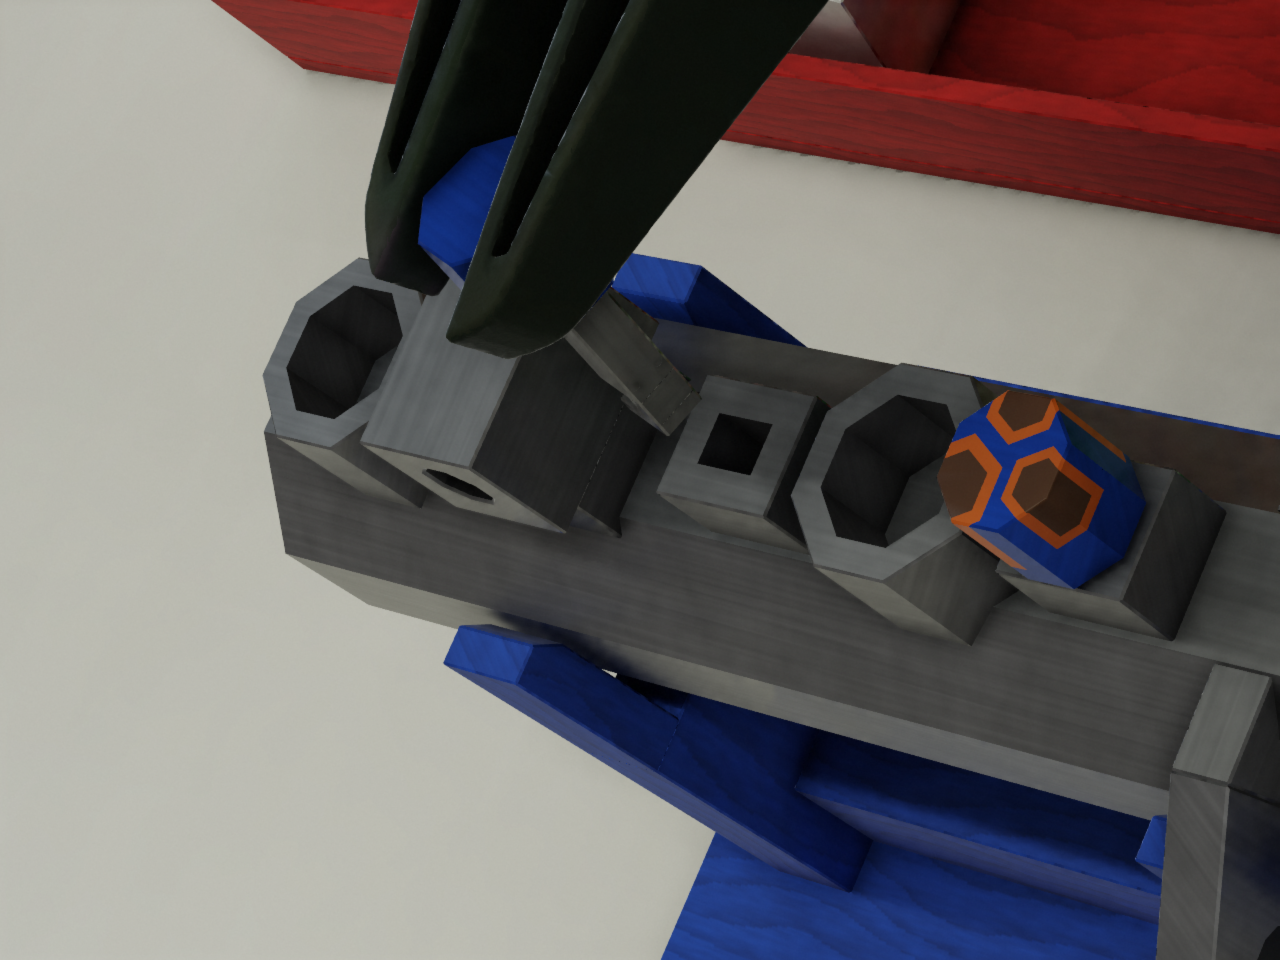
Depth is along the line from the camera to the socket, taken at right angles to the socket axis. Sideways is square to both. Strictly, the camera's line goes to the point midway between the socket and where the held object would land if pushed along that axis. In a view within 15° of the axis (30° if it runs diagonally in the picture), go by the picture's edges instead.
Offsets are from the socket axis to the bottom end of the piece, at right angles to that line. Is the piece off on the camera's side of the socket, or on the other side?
the camera's side
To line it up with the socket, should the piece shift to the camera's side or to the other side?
the other side
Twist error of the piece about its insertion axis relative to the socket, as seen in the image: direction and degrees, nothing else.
clockwise 17°
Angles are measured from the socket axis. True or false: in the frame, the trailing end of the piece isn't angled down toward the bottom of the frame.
True
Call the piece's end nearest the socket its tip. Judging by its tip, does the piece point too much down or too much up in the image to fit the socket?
down
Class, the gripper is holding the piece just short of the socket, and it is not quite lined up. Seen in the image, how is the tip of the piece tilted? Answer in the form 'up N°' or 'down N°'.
down 9°
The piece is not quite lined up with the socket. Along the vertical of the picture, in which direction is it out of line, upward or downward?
Downward
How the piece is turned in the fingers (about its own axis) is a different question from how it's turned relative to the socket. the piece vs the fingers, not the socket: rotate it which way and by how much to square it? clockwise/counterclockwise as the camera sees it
clockwise, 3°
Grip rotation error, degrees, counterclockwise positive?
+3°
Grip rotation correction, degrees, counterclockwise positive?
-3°
